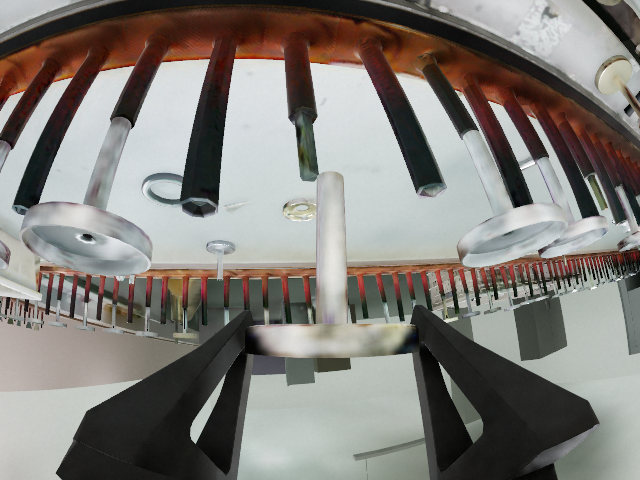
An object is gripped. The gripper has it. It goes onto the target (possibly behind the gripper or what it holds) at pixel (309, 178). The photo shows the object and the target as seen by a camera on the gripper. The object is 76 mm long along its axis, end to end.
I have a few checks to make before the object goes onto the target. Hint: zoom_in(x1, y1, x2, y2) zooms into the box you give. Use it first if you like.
zoom_in(280, 150, 390, 260)
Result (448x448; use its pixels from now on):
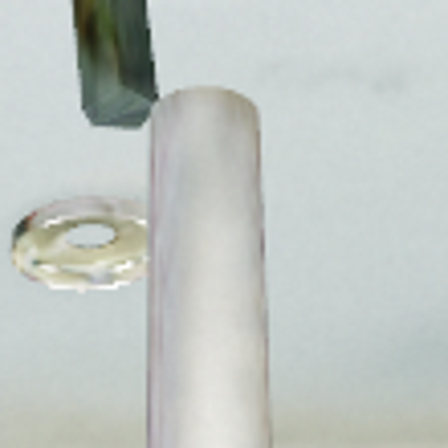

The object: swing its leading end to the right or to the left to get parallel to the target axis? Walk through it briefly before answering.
Leading end at (204, 117)
30 mm back along its center line: (208, 367)
If it were straight, that would be at (232, 364)
The difference has a component of 24.1 px to the left
At about 9.86 px/mm, that's 24.1 / 9.86 = 2.4 mm
Its tail end leans asin(2.4 / 30) = 5° that way, so its leading end points to the right
Answer: left
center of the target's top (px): (120, 114)
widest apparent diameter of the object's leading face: 110 px
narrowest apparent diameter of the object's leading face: 59 px
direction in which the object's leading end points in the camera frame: [0.00, -0.93, 0.35]
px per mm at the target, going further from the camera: 4.8
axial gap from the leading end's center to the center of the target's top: 2.5 mm
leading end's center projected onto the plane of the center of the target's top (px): (201, 98)
